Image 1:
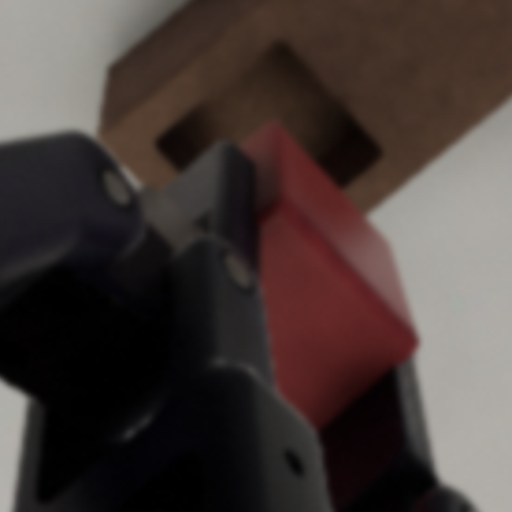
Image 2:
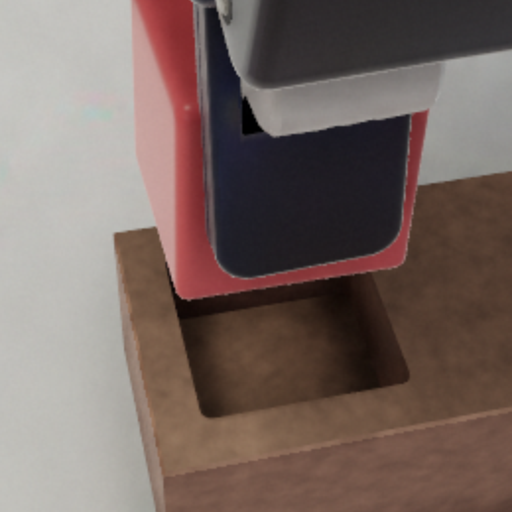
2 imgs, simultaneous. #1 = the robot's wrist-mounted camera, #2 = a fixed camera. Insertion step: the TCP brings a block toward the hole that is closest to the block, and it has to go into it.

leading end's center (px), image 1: (265, 240)
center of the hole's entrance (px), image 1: (269, 148)
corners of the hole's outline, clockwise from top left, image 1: (150, 143), (280, 36), (386, 154), (259, 257)
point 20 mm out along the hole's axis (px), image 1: (277, 209)
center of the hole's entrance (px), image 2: (283, 317)
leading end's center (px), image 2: (264, 211)
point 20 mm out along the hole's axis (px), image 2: (288, 223)
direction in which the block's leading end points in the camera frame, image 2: [-0.04, 0.75, 0.66]
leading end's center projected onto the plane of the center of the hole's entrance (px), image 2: (260, 325)
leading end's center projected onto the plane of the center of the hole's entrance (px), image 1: (257, 164)
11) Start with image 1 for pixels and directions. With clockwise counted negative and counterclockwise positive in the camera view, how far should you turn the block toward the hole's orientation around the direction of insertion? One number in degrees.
-2°
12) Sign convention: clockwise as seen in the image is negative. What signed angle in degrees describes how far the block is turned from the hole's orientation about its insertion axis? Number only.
2
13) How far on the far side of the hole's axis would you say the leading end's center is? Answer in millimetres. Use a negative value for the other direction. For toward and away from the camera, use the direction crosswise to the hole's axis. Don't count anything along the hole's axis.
3
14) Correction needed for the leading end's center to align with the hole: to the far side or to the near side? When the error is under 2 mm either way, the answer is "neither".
near side
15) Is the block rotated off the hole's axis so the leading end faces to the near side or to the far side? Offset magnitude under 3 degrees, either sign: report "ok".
far side
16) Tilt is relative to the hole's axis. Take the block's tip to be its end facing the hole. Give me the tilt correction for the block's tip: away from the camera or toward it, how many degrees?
Toward the camera, 5°
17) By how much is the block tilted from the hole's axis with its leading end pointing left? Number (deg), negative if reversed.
-1
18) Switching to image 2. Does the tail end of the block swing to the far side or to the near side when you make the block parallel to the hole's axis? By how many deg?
near side, 5 degrees
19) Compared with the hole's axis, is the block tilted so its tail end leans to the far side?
yes
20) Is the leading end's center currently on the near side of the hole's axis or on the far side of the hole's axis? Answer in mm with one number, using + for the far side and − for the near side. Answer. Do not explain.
-2
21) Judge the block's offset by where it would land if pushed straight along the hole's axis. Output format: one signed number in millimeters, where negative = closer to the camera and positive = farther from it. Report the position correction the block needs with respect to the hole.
2
